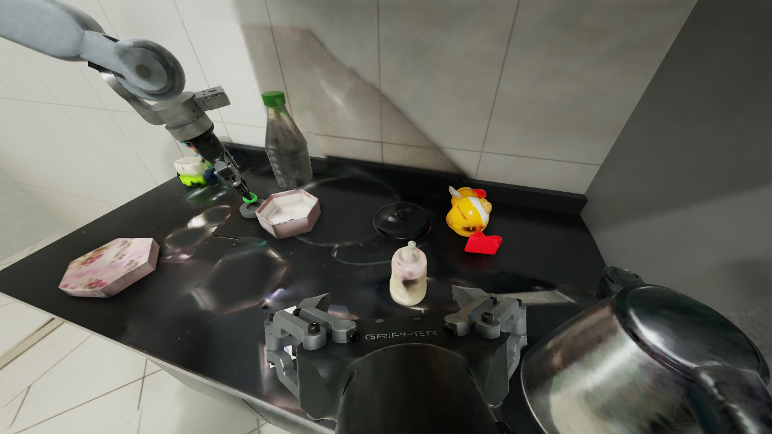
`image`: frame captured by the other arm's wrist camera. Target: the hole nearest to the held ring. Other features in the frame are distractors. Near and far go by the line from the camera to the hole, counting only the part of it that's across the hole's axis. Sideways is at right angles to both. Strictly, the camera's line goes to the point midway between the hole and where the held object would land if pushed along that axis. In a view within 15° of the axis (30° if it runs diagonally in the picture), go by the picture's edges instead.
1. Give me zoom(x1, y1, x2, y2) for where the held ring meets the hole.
zoom(210, 150, 310, 250)
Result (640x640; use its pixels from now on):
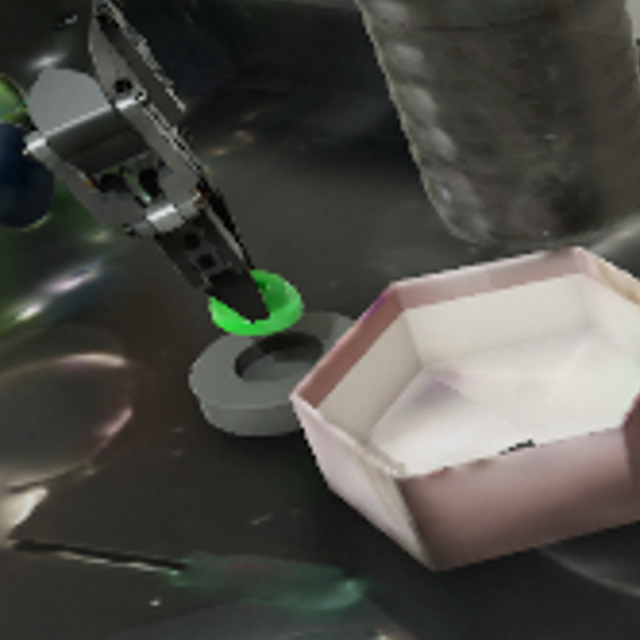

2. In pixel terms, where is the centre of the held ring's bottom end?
[257, 312]

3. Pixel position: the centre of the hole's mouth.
[278, 357]

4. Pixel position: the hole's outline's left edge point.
[233, 371]

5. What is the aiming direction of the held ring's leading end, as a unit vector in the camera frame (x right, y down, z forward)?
[-0.19, 0.78, 0.59]

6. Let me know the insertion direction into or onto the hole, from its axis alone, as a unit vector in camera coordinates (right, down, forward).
[0.01, 0.77, 0.63]

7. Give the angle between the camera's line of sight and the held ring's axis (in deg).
55.8 degrees

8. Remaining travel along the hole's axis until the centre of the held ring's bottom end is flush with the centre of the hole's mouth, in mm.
22.7 mm

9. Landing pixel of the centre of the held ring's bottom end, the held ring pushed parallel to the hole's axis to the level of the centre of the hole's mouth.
[276, 357]

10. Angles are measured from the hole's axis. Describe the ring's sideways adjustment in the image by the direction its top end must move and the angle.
Left, 10.8°

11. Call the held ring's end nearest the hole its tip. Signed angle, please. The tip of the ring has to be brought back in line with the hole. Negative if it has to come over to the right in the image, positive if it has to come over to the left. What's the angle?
-10.8°
